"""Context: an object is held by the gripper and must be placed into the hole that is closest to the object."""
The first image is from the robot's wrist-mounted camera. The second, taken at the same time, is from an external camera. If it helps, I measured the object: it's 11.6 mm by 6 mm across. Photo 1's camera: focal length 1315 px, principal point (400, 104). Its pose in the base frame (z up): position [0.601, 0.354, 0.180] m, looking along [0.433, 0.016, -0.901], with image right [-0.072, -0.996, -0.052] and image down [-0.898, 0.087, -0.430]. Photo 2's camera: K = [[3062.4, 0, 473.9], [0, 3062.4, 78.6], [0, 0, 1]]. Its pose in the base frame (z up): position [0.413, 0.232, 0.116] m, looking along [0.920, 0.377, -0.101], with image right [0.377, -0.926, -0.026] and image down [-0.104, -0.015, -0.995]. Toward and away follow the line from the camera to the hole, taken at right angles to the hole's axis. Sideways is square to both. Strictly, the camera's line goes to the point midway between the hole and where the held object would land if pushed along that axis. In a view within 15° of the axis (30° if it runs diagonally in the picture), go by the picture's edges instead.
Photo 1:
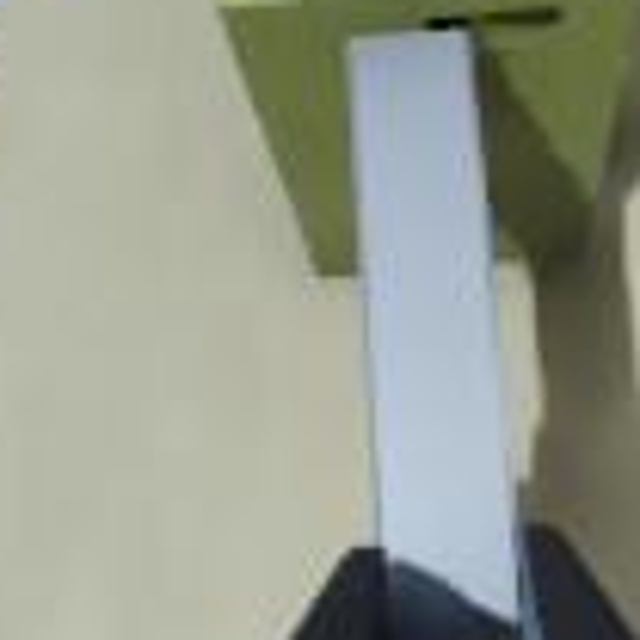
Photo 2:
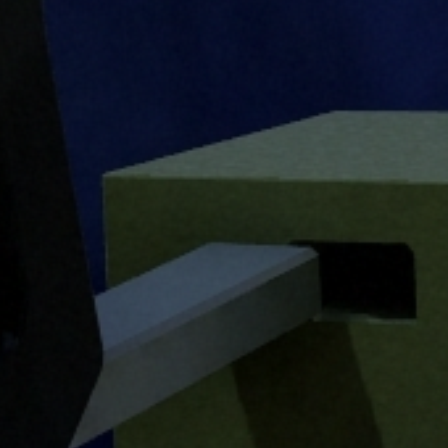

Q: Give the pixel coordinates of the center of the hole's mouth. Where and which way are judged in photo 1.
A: (494, 31)
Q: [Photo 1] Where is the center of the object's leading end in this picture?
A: (408, 46)
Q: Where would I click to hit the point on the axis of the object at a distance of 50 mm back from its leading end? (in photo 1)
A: (453, 609)
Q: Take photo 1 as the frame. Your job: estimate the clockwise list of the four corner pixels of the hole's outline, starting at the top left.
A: (425, 18), (564, 6), (560, 43), (428, 55)
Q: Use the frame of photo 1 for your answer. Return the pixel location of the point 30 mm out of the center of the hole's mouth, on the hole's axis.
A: (530, 338)
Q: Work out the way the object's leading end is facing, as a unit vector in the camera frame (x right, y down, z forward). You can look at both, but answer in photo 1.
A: [-0.07, -0.92, 0.38]
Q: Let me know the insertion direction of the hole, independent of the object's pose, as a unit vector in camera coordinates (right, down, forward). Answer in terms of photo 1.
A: [-0.07, -0.90, 0.43]
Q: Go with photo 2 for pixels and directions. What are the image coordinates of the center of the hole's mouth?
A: (349, 282)
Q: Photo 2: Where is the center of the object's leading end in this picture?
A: (262, 277)
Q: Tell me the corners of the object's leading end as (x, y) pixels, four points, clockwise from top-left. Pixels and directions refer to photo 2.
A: (203, 242), (318, 247), (321, 312), (207, 306)
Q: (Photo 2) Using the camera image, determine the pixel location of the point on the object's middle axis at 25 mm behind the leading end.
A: (129, 344)
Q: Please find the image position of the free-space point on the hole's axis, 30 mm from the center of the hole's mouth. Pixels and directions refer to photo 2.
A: (196, 342)
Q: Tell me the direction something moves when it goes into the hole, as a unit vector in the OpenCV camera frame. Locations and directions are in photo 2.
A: [0.38, -0.10, 0.92]
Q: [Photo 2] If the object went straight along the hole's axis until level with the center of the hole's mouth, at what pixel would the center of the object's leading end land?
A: (266, 275)
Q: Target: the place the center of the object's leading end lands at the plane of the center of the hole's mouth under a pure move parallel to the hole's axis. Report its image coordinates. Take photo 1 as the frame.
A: (407, 37)
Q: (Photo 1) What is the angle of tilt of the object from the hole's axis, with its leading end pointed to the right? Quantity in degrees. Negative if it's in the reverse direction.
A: 0
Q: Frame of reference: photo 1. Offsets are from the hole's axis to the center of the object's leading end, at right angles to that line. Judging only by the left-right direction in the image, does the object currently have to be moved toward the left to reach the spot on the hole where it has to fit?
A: No
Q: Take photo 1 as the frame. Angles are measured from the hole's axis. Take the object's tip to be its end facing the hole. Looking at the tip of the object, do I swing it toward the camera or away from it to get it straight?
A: Away
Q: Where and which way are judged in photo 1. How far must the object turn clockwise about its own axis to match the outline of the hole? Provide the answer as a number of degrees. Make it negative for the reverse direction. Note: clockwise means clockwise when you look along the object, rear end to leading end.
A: -1
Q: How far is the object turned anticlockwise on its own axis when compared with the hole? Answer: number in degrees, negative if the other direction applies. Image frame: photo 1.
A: -1
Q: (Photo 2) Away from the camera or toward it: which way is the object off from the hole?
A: away
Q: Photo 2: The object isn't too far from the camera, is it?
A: Yes, it is.
